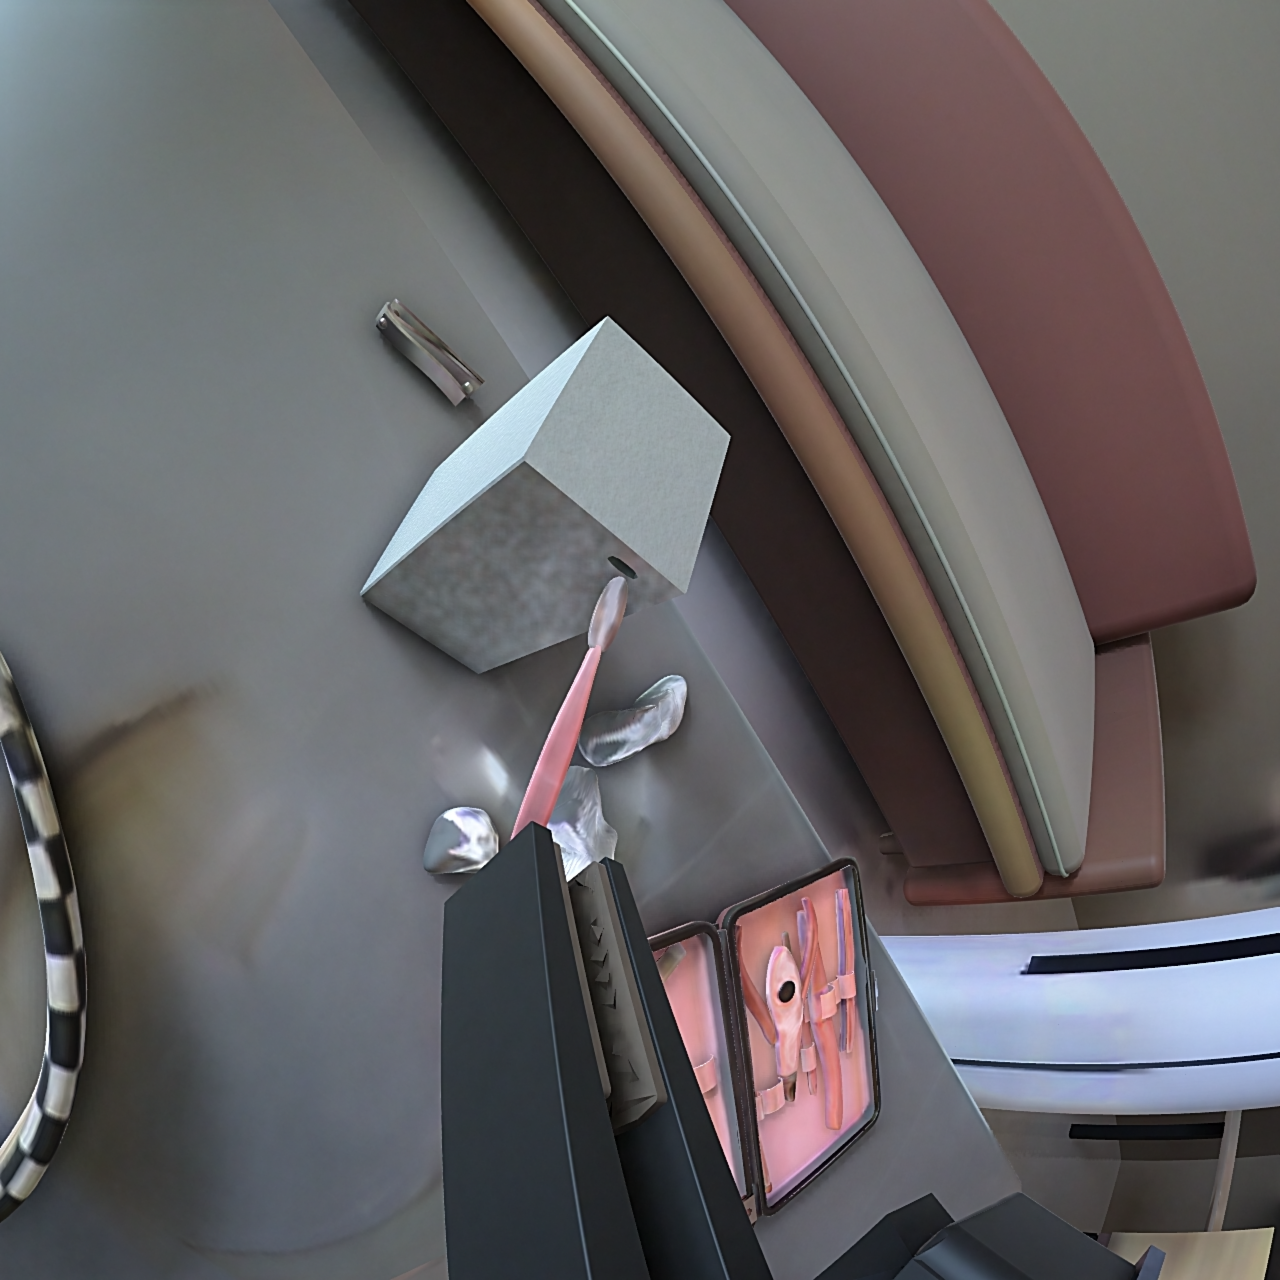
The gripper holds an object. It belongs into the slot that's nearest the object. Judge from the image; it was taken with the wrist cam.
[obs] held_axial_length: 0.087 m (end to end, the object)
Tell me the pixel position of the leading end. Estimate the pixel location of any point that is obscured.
(621, 578)

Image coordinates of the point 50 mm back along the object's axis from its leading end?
(537, 811)

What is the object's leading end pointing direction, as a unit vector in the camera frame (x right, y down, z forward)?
[0.30, -0.89, 0.35]

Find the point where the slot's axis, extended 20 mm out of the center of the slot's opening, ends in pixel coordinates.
(593, 648)

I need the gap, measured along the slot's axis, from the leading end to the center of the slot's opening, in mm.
1 mm

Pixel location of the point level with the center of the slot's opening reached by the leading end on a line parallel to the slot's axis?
(623, 574)

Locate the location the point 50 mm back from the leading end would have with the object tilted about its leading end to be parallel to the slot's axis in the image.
(541, 804)

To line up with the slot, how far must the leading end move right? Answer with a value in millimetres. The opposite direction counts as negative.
0

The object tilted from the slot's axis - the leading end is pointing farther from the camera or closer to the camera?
Closer

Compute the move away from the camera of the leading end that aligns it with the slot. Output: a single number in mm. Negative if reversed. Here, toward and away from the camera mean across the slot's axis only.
-2
